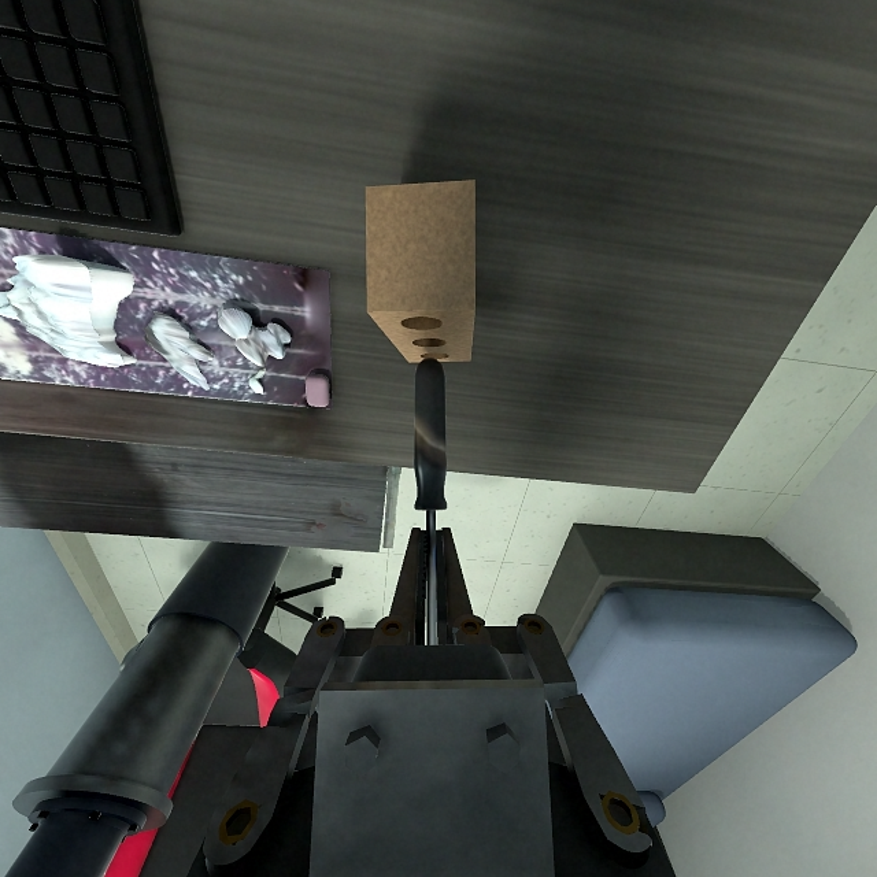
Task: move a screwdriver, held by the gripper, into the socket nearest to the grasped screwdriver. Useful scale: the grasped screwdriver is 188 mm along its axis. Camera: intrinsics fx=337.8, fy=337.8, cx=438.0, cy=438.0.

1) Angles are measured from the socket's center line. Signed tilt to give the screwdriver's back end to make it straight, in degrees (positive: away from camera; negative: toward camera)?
+15°
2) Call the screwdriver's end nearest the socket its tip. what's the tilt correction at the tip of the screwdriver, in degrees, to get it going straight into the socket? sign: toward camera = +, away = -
+15°
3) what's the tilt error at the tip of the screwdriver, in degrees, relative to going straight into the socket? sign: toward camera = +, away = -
-15°
